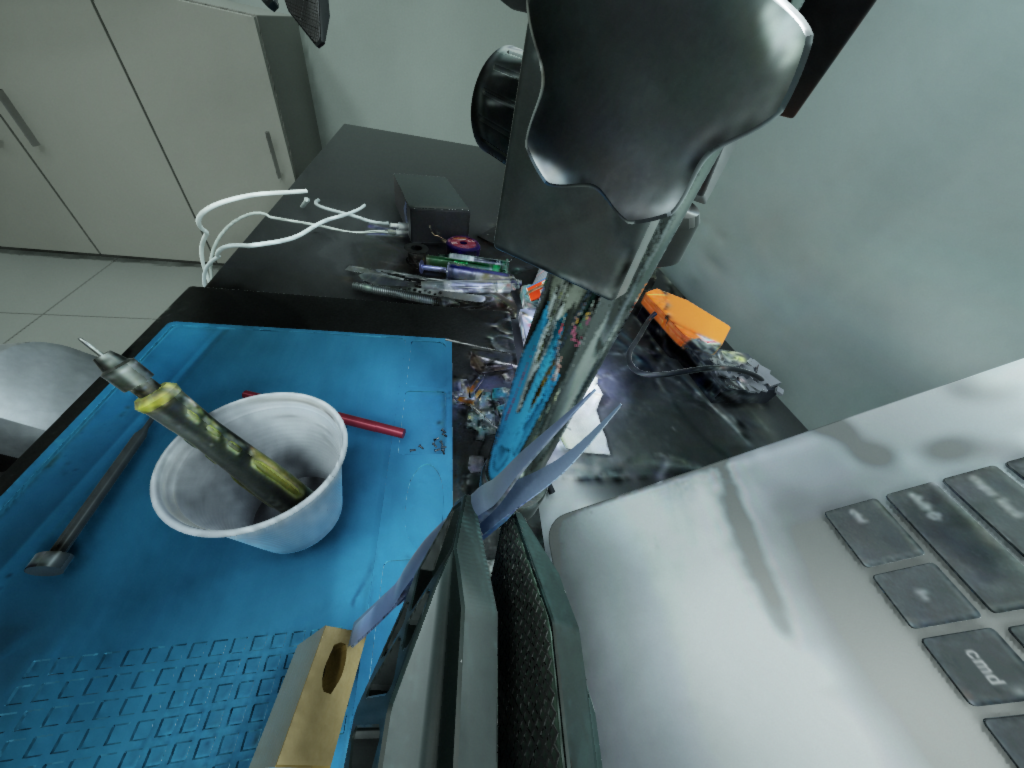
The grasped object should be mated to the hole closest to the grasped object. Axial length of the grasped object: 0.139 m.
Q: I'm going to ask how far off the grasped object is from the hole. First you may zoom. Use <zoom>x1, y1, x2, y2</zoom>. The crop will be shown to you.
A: <zoom>290, 540, 470, 720</zoom>
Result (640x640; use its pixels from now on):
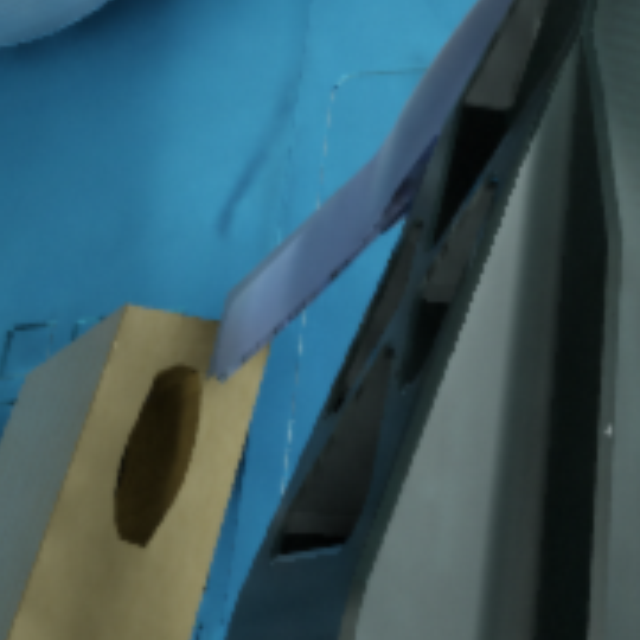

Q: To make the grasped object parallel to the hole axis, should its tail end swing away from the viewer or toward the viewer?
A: Toward

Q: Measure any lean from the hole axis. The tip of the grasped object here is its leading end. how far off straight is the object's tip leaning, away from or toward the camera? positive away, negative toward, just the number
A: -2°

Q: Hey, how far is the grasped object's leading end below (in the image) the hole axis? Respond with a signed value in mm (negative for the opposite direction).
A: -7

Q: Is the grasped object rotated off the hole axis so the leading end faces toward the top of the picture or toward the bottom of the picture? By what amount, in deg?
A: 5° down

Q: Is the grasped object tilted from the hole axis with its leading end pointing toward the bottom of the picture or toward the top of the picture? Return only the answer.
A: Down

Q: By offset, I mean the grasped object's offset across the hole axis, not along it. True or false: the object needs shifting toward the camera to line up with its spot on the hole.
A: True

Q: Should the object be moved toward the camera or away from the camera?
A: toward the camera
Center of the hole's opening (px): (159, 451)
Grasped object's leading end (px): (222, 336)
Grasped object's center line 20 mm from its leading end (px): (296, 269)
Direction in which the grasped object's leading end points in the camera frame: [-0.59, 0.67, 0.45]
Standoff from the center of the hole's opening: 2 mm
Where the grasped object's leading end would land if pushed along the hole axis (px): (216, 339)
